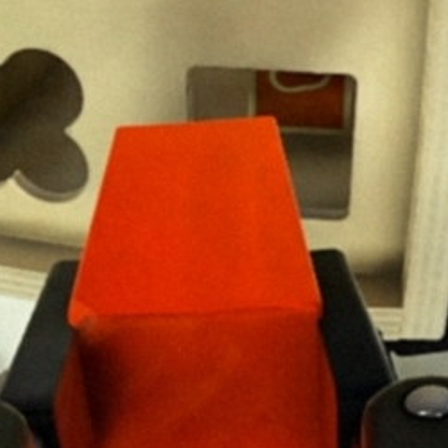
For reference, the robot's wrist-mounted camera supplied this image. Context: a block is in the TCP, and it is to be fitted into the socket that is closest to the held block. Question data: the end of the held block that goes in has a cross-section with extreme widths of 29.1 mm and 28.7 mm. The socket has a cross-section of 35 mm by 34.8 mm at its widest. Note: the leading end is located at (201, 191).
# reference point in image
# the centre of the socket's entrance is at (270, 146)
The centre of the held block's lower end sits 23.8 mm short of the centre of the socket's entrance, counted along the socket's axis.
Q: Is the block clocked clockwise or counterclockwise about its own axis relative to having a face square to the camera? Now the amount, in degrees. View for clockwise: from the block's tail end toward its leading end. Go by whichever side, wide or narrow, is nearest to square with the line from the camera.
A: 3.9 degrees counterclockwise

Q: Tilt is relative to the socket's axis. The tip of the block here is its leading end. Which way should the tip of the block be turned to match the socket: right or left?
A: Right

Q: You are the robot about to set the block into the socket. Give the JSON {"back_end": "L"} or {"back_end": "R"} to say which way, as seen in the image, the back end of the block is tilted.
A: {"back_end": "R"}

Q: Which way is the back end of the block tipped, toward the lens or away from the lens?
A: Toward the lens

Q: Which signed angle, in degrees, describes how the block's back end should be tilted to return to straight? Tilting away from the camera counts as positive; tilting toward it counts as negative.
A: +7.9°
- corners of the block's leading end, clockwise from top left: (114, 125), (274, 112), (283, 250), (133, 262)
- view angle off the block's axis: 26.5 degrees
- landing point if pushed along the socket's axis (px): (223, 133)
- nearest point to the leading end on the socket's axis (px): (254, 206)
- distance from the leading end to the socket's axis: 10.0 mm
